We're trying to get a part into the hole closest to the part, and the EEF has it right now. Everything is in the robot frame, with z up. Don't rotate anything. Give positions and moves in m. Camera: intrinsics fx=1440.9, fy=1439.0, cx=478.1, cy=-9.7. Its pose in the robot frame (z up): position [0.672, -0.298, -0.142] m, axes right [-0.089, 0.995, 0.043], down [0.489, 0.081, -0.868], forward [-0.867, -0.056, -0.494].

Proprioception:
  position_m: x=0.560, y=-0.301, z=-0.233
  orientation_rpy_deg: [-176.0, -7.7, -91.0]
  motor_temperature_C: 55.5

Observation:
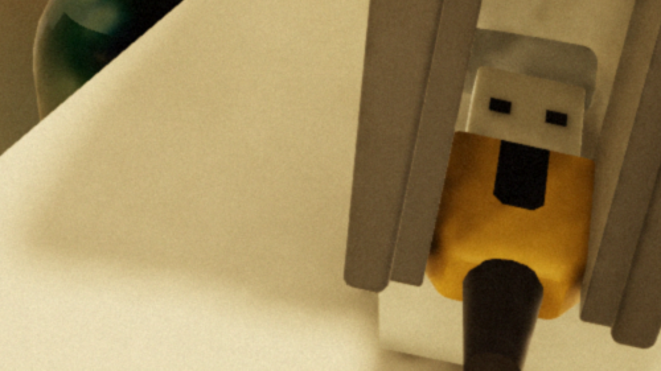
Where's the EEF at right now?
x=0.560, y=-0.301, z=-0.233

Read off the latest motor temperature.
55.5 C
